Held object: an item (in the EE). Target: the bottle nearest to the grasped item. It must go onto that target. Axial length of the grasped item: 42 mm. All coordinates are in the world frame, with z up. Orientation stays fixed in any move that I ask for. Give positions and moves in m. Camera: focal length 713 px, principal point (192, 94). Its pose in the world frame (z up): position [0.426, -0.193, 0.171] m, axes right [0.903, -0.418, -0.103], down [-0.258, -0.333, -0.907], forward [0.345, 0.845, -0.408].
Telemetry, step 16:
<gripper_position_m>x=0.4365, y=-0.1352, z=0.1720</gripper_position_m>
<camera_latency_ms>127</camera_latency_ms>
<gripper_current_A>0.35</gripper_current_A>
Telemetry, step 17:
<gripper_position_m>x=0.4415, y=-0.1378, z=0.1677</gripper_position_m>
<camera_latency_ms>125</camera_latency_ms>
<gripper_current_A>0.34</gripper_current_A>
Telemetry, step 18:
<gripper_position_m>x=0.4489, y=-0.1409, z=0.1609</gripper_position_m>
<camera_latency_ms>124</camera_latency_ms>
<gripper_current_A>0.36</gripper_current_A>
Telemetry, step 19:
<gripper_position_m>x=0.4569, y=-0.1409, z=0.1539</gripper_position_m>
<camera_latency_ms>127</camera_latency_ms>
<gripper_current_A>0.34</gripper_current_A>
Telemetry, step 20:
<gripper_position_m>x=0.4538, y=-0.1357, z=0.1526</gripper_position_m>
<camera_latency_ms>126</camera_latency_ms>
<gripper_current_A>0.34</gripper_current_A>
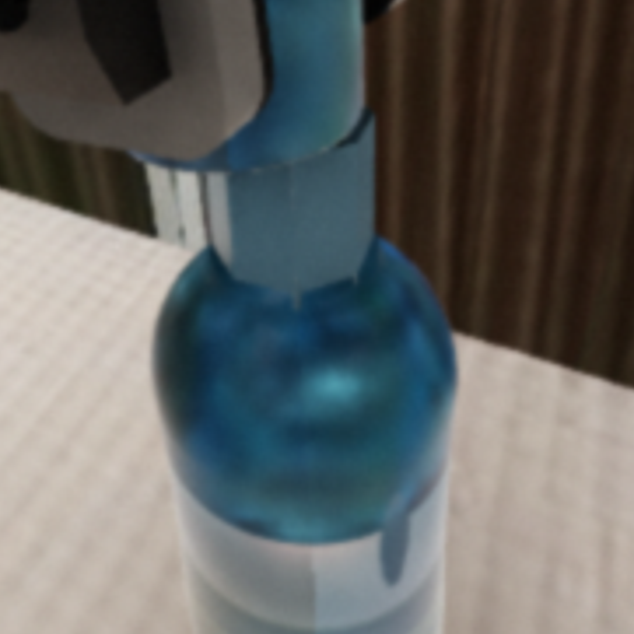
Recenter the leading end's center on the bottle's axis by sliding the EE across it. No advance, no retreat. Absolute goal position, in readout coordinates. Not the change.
x=0.4619, y=-0.1316, z=0.1526
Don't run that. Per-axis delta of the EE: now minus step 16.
x=0.0173, y=-0.0005, z=-0.0194
